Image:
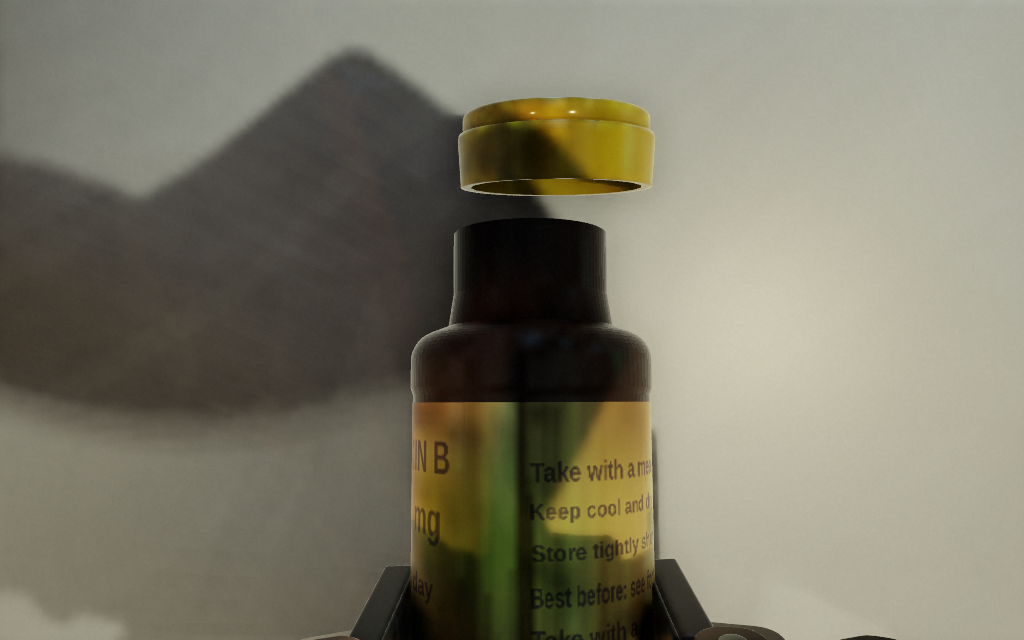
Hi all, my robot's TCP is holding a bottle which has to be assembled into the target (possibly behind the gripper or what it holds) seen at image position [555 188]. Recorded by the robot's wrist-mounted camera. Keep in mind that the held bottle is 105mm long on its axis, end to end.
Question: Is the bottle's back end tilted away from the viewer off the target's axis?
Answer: No

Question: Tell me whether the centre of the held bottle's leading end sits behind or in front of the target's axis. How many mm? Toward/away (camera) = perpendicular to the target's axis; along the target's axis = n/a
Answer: Hard to tell from this view: probably between 7 mm in front and 3 mm behind. I'd look again from closer, or from another side.

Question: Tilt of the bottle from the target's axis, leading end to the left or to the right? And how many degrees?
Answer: 1° left

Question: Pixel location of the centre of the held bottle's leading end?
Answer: (530, 236)

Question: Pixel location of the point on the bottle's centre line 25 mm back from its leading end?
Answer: (530, 354)

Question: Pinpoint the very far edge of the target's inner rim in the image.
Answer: (554, 195)

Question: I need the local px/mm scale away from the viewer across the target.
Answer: 0.4

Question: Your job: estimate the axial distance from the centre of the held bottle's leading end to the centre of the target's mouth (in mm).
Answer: 10

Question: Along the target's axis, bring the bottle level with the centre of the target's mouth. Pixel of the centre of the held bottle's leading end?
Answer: (529, 187)
